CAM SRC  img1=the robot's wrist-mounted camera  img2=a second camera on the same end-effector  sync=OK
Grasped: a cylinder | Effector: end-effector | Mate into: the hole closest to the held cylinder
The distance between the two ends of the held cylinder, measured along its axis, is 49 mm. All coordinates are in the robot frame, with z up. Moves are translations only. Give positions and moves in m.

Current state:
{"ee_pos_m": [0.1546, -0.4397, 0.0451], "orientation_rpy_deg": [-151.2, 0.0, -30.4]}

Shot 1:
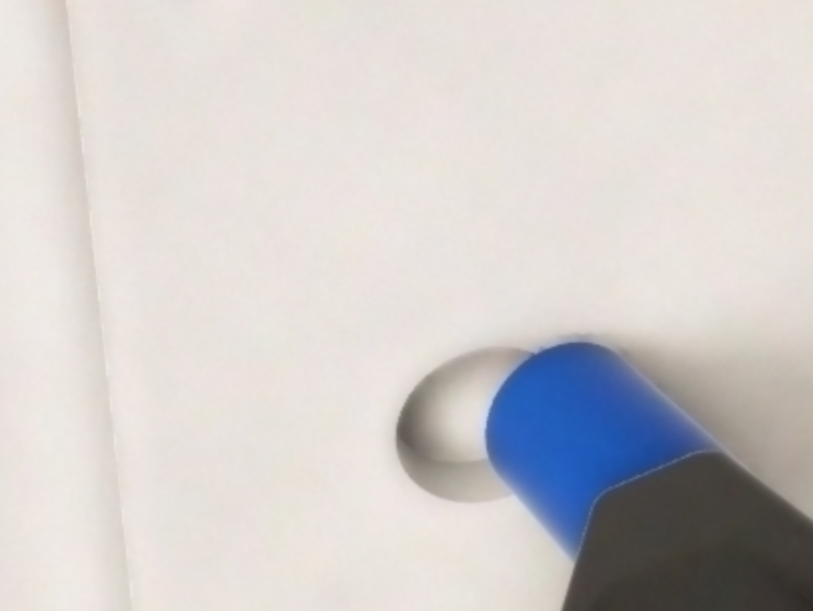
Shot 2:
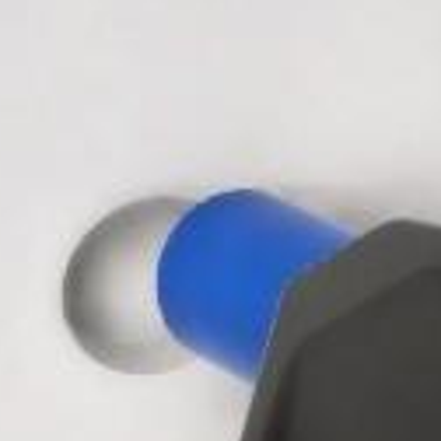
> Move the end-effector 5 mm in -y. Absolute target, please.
[0.1546, -0.4447, 0.0451]

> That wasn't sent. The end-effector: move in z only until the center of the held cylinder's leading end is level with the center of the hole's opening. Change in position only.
[0.0000, 0.0000, -0.0024]

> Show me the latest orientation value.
[-151.2, 0.0, -30.4]
